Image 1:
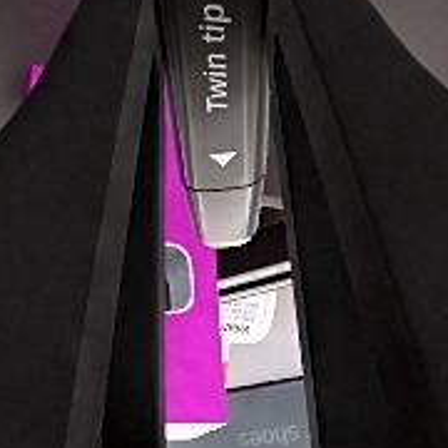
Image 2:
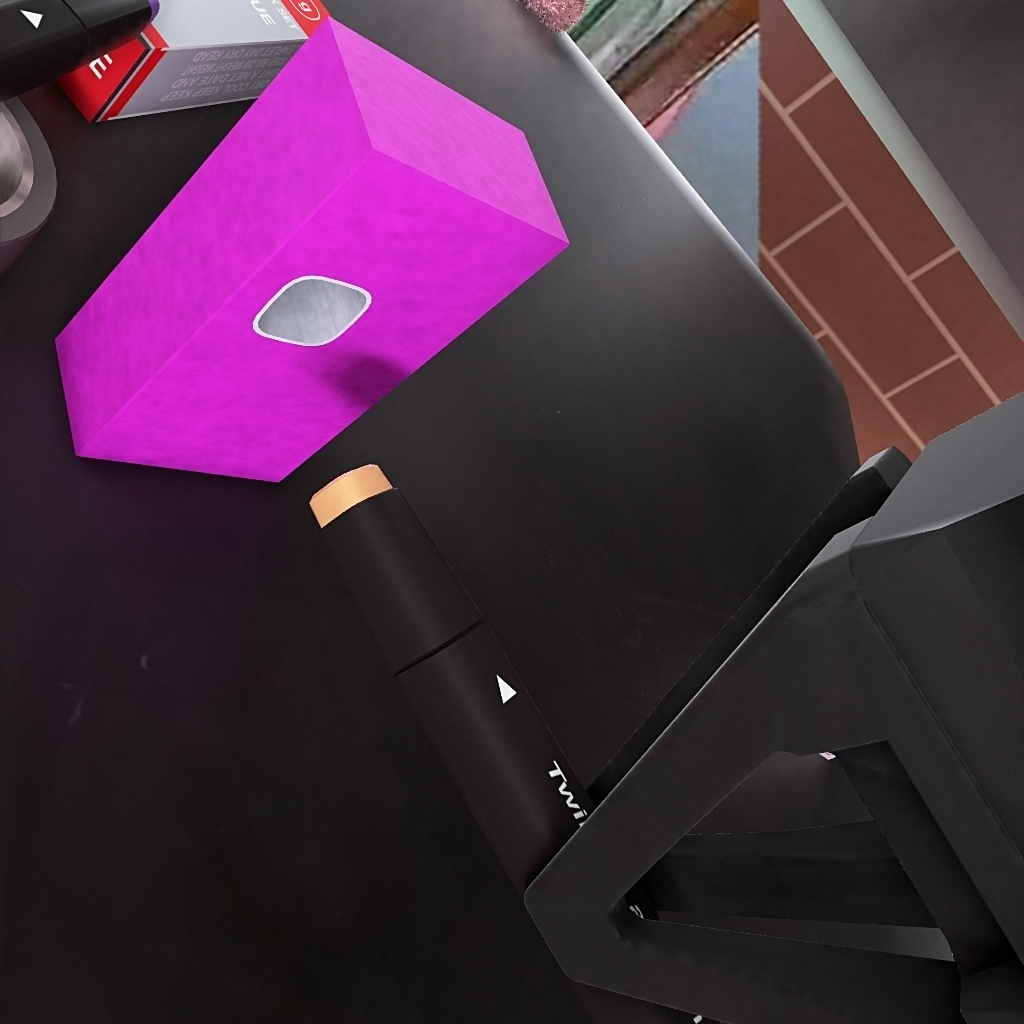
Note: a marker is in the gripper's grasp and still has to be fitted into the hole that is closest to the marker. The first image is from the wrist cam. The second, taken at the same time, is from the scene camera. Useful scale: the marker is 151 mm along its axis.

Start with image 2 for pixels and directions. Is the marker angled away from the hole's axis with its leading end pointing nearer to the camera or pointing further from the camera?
nearer
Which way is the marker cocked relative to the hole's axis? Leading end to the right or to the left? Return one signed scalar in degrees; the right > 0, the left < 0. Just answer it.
-14
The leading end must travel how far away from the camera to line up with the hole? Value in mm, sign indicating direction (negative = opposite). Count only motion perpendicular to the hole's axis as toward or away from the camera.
+3
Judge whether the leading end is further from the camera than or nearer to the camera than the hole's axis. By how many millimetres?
nearer, 3 mm
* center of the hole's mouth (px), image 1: (156, 277)
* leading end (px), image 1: (224, 223)
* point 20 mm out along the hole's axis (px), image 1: (182, 247)
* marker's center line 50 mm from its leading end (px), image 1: (215, 81)
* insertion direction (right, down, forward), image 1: [-0.32, 0.53, 0.78]
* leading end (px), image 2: (341, 481)
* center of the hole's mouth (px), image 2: (312, 312)
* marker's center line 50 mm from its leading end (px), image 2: (503, 758)
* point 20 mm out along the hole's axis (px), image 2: (341, 411)
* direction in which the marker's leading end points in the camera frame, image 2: [-0.51, -0.86, 0.04]
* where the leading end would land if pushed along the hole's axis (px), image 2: (292, 306)
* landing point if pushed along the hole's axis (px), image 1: (175, 278)
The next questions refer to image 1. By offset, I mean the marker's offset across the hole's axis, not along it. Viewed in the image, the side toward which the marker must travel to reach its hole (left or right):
Left
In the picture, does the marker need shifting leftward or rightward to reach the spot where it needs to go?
It needs shifting leftward.
